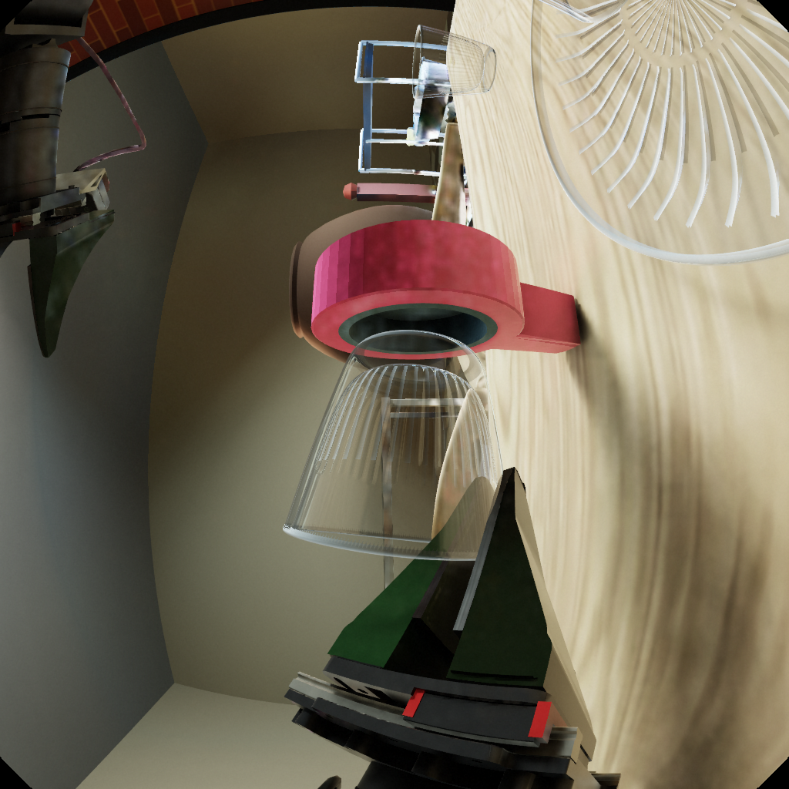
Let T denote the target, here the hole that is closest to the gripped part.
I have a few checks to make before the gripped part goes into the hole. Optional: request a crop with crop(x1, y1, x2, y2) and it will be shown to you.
crop(250, 190, 650, 590)
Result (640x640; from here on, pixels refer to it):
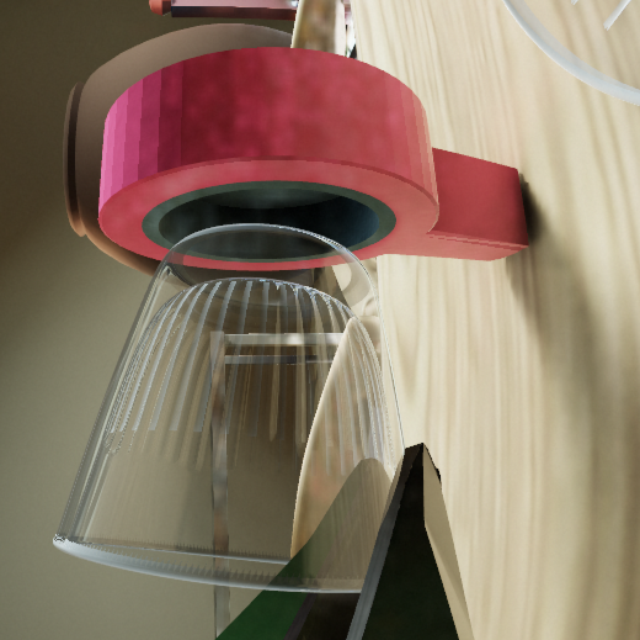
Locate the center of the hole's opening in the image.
(269,229)
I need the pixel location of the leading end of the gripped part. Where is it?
(266,271)
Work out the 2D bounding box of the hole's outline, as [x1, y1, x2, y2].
[159, 188, 379, 259]
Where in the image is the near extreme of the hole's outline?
(268,188)
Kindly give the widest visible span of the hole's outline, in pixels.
220 px
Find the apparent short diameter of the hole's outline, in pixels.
71 px
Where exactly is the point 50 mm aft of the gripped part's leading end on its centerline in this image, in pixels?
(248,455)
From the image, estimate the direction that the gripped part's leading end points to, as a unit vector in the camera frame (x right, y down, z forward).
[0.11, -0.94, 0.33]
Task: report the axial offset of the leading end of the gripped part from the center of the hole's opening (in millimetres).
16.4 mm
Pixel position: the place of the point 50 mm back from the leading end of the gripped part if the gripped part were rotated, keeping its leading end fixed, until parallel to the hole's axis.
(269,457)
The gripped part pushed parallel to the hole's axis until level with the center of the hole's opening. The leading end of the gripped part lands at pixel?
(265,215)
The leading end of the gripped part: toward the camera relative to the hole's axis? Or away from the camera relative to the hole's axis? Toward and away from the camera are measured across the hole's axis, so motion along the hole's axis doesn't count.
toward
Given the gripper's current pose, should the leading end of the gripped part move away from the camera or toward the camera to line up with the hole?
away
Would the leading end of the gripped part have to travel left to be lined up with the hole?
no
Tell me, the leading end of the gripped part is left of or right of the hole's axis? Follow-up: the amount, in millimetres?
left, 0.9 mm
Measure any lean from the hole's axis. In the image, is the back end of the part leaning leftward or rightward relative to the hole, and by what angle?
Leftward, 6°
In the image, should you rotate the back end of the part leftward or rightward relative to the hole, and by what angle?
Rightward, 6°
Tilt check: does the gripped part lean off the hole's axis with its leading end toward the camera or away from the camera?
away
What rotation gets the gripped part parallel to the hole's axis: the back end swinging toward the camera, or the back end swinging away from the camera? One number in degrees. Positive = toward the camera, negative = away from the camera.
-11
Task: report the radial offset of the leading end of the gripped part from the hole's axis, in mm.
13.3 mm
